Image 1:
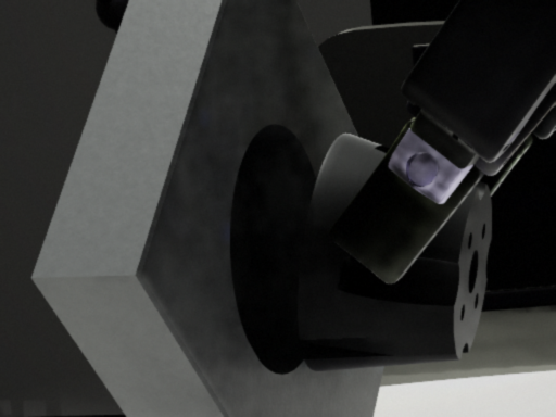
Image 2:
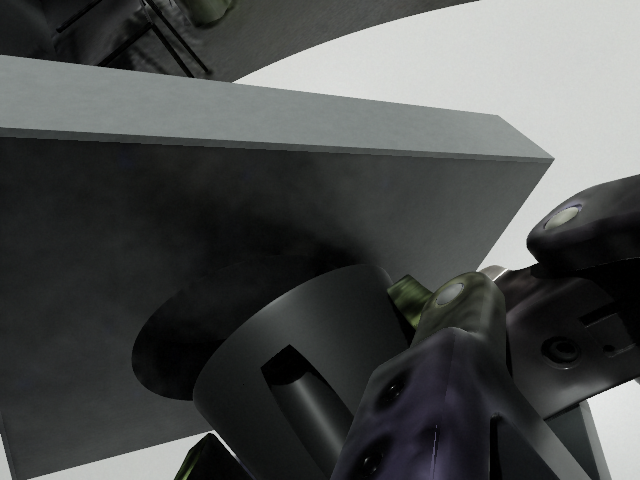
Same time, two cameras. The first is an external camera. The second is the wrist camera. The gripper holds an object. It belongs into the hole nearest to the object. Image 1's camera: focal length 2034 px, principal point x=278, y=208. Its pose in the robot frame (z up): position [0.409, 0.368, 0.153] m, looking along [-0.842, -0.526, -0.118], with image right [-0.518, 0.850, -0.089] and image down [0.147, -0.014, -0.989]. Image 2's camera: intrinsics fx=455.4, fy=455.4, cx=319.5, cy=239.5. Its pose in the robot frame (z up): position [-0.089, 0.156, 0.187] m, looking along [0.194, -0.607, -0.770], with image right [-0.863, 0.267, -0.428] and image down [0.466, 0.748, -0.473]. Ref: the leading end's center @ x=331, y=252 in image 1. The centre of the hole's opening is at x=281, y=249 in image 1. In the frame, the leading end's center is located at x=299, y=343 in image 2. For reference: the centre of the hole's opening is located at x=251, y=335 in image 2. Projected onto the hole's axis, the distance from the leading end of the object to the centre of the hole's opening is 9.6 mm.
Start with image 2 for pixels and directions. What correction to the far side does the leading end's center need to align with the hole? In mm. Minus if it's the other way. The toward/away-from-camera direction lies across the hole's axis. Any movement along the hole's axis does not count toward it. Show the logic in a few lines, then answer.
Image 2: leading end at x=299, y=343, hole at x=251, y=335
Image 1: leading end at x=331, y=252, hole at x=281, y=249
Let g be the gap along the axis, d the offset away from image 2's camera, and s the offset to the right in image 2
s ≈ 11.7 mm
In image 2 it looks 7.2 mm out along the axis: 0.85 g + 0.53 d - 0.03 s = 7.2
In image 1 it looks 1.3 mm across the axis (down is positive): 0.98 d + 0.2 s = 1.3
Solving: g = 9.5 mm, d = -1.1 mm
Final answer: 1.1
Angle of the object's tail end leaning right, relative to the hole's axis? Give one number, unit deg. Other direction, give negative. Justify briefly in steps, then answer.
Leading end at x=299, y=343
20 mm back along its center line: x=340, y=405
If it were straight, that would be at x=329, y=408
The difference has a component of 12.0 px right
At about 3.95 px/mm, that's 12.0 / 3.95 = 3.0 mm
Its tail end leans asin(3.0 / 20) = 9° that way, so its leading end points left
Final answer: 9
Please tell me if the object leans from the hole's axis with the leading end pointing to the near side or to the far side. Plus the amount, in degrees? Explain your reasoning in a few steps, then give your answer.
Leading end at x=299, y=343
20 mm back along its center line: x=340, y=405
If it were straight, that would be at x=329, y=408
The difference has a component of 4.0 px to the far side
At about 1.49 px/mm, that's 4.0 / 1.49 = 2.7 mm
Its tail end leans asin(2.7 / 20) = 8° that way, so its leading end points to the near side
Final answer: near side, 8 degrees
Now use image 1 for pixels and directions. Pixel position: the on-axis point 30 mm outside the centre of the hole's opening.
x=390, y=245
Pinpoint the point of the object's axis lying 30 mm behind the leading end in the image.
x=443, y=267
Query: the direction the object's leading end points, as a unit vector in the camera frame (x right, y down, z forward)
[-0.96, -0.13, 0.27]
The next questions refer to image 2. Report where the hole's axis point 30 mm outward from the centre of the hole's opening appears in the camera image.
x=288, y=432
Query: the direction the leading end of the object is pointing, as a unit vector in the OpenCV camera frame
[-0.55, -0.68, 0.49]
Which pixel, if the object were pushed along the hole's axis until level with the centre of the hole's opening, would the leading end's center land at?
x=287, y=317
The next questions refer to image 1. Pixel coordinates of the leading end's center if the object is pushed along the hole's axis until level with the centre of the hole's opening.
x=298, y=253
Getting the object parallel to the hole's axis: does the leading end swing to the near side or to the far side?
far side
